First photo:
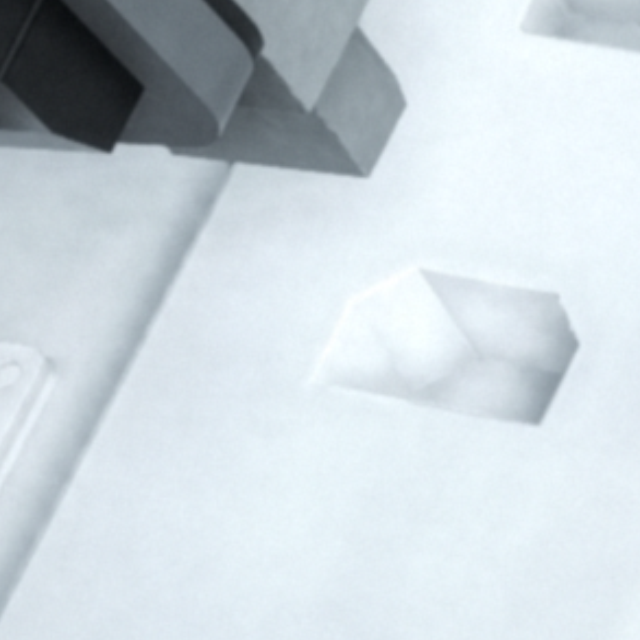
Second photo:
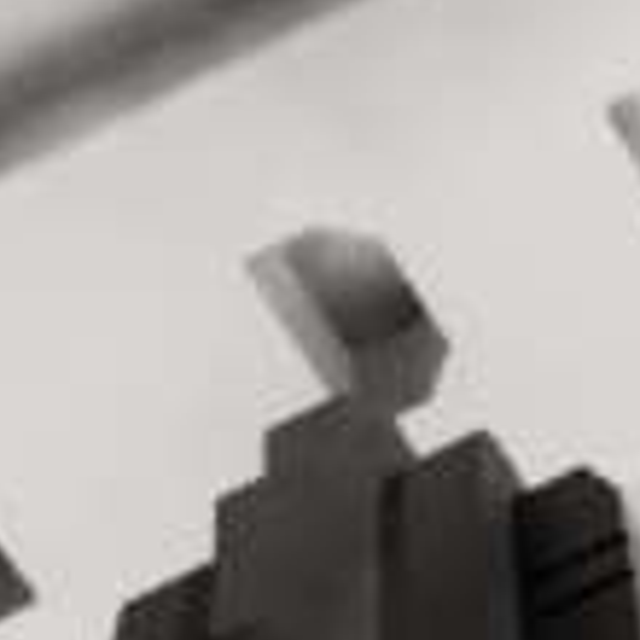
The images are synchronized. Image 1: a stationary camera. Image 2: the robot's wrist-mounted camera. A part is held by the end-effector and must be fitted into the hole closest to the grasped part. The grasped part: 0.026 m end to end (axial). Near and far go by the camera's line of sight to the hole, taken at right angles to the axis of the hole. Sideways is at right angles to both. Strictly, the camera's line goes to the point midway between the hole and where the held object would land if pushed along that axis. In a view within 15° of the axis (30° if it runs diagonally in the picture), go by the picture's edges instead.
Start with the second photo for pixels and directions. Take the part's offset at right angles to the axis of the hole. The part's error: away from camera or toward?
Toward the camera.
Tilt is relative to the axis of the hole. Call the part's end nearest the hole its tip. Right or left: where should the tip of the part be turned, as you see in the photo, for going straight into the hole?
left
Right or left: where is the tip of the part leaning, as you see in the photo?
right
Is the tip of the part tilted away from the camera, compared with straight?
Yes
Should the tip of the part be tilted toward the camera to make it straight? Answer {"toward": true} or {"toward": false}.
{"toward": true}
